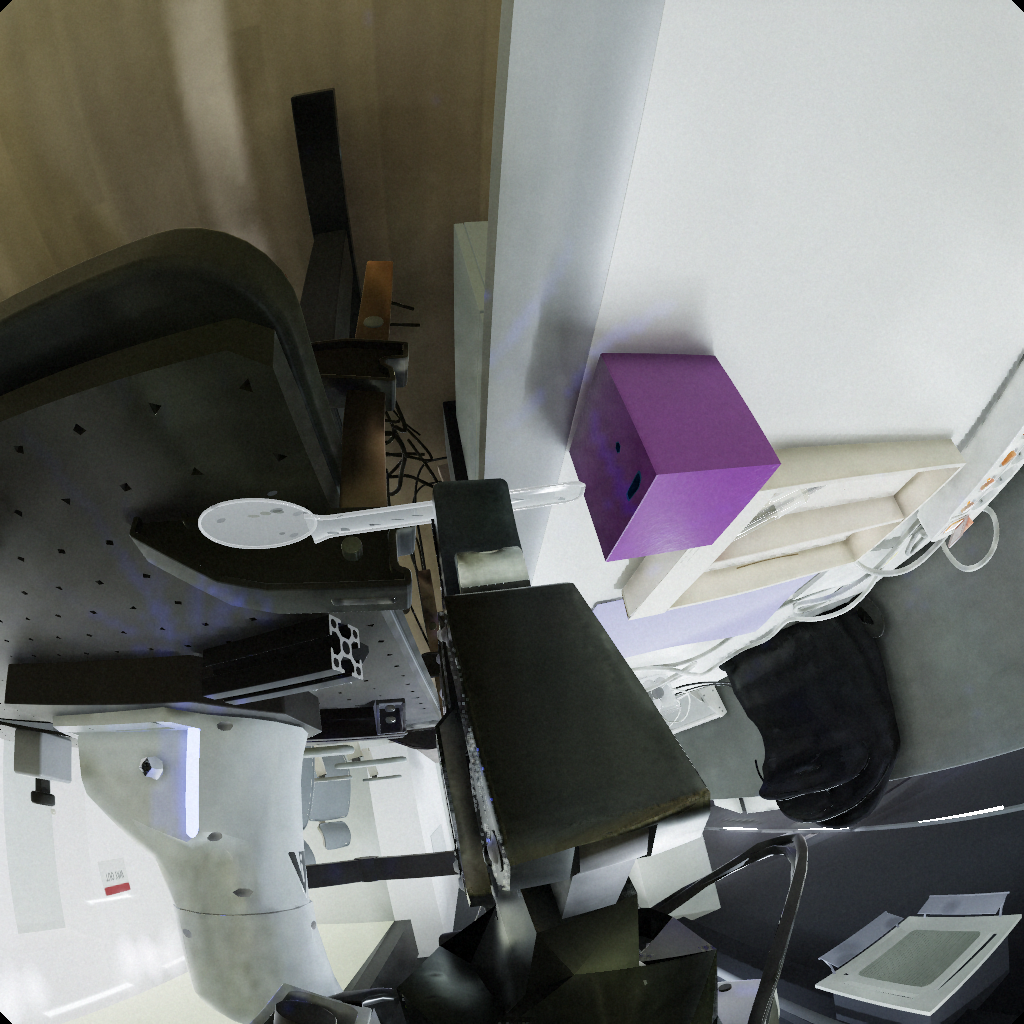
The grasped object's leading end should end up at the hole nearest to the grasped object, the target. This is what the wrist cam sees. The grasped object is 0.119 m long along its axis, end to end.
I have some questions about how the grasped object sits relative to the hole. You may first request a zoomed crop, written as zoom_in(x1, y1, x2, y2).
zoom_in(460, 380, 660, 580)
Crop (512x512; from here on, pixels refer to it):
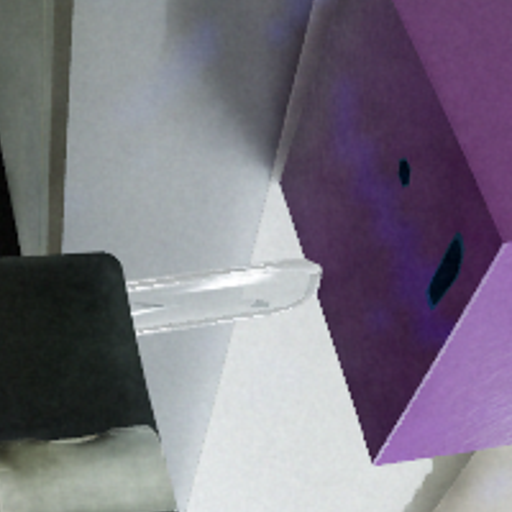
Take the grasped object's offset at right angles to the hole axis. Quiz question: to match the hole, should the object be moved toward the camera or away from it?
Away from it
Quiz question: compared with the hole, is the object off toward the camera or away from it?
Toward it
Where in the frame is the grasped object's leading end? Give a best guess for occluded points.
(316, 286)
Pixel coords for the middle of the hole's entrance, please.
(446, 275)
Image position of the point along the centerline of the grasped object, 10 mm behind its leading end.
(239, 294)
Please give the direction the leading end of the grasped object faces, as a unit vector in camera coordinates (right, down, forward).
[0.97, -0.12, 0.22]
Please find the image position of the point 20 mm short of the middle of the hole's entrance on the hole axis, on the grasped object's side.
(303, 289)
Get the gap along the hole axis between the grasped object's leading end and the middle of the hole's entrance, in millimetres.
19.6 mm
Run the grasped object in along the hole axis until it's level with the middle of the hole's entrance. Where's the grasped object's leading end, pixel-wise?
(458, 271)
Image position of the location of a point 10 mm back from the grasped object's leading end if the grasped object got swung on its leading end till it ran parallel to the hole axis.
(239, 294)
